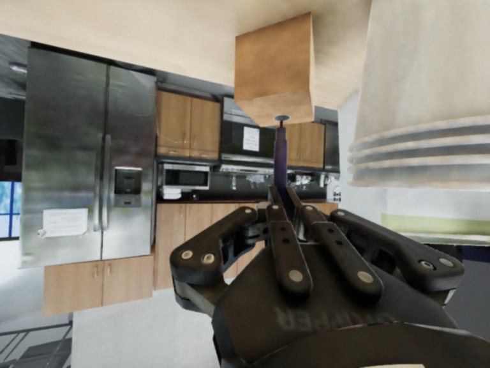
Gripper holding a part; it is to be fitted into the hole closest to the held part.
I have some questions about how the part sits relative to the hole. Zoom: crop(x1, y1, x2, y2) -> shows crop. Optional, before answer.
crop(230, 90, 330, 190)
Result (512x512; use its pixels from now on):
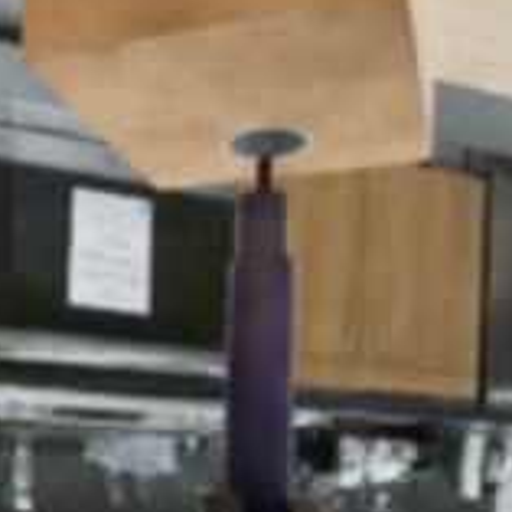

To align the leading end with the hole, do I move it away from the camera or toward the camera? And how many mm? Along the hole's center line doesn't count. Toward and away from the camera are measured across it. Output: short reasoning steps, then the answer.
Leading end at (264, 155), hole at (267, 144)
Gap along the axis ≈ 3.1 mm
Pushed straight in, it lands at (264, 137)
Its miss has a component of 6.7 px toward the camera
Scale that way ≈ 2.03 px/mm
Offset = 6.7 / 2.03 = 3.3 mm
So: 3.3 mm away

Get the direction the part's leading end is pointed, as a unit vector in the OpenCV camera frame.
[0.03, -1.00, 0.02]

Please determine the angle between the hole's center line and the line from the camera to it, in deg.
70

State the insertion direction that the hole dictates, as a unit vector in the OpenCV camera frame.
[0.02, -1.00, 0.00]

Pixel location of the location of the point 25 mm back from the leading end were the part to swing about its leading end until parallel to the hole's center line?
(261, 297)
